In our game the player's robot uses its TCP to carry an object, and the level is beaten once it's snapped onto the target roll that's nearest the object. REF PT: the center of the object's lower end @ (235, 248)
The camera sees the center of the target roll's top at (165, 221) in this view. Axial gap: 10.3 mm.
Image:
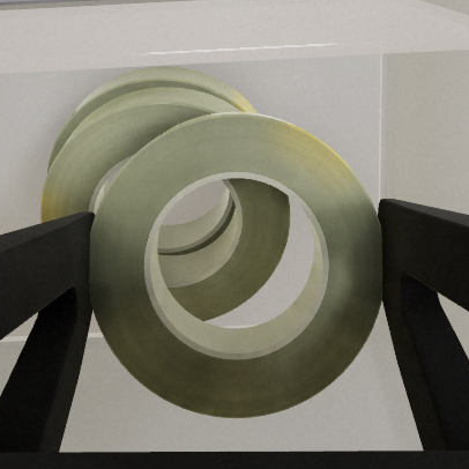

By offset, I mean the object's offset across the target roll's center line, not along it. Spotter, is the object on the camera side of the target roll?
Yes

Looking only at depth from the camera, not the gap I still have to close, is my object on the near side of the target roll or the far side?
It's on the near side.

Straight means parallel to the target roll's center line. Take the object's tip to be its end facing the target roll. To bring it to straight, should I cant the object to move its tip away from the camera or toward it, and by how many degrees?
Tip toward the camera, 17.3°

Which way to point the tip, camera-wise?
Toward the camera.

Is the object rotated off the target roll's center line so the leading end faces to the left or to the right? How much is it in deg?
1.5° right
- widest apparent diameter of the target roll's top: 252 px
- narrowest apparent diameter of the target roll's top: 222 px
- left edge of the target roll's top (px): (38, 211)
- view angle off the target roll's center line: 30.6°
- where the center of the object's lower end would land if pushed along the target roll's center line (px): (234, 220)
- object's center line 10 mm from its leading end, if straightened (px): (236, 281)
